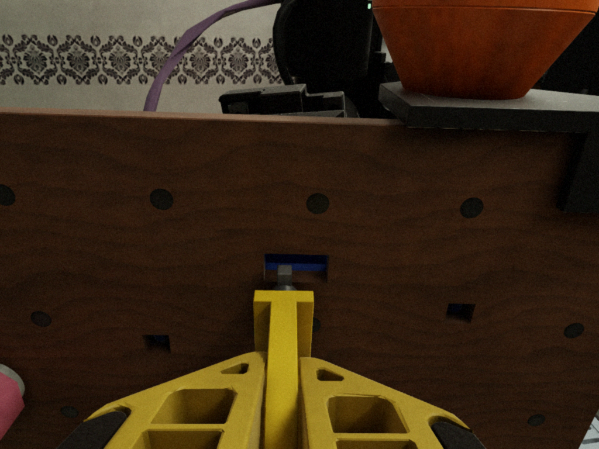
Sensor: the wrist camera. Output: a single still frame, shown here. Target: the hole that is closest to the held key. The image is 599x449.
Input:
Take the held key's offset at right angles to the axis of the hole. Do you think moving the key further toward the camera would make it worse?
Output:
No
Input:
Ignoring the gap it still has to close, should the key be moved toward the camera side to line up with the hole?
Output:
Yes
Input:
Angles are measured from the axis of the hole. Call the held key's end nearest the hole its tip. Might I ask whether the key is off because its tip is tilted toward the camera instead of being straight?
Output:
Yes
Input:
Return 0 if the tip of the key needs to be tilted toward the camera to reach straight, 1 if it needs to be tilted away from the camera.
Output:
1
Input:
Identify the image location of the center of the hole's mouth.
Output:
(296, 268)
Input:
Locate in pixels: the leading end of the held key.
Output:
(284, 286)
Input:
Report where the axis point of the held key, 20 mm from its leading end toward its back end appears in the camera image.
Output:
(283, 341)
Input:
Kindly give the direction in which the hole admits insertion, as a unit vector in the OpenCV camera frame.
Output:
[-0.01, -0.46, 0.89]
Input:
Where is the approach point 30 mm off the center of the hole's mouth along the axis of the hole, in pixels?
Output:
(295, 344)
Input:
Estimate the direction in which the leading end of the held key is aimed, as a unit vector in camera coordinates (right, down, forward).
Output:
[-0.02, -0.54, 0.84]
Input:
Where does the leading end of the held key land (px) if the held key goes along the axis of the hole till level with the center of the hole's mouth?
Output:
(284, 283)
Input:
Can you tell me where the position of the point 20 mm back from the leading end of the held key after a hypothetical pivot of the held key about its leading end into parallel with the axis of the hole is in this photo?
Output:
(282, 335)
